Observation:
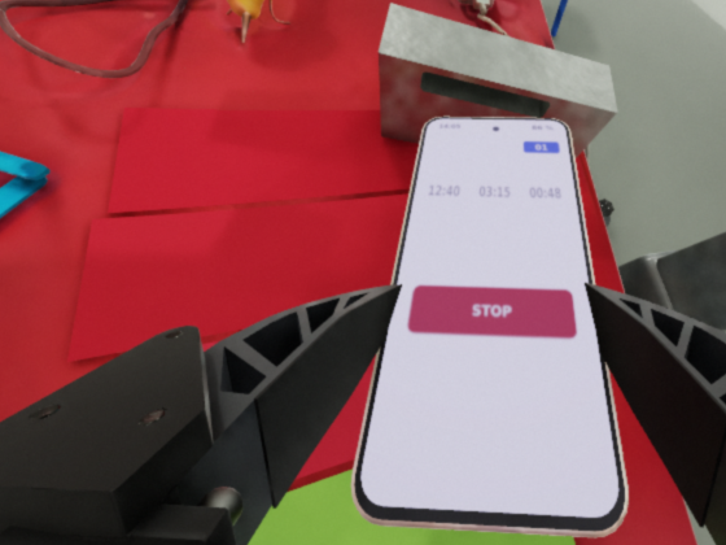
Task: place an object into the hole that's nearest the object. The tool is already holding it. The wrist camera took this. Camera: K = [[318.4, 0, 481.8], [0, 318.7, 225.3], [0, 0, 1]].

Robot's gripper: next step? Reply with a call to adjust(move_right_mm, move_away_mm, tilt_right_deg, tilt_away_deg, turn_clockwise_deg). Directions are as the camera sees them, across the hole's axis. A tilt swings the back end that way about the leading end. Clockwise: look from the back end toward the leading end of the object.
adjust(-6.1, 15.1, 0, 8, 16)
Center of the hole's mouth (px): [486, 96]
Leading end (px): [496, 123]
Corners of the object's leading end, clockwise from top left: [433, 115], [559, 116], [556, 130], [436, 128]
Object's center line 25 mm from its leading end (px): [495, 155]
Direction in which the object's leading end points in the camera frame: [0.04, -0.84, 0.53]
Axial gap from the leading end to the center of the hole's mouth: 36 mm
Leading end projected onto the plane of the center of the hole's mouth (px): [497, 77]
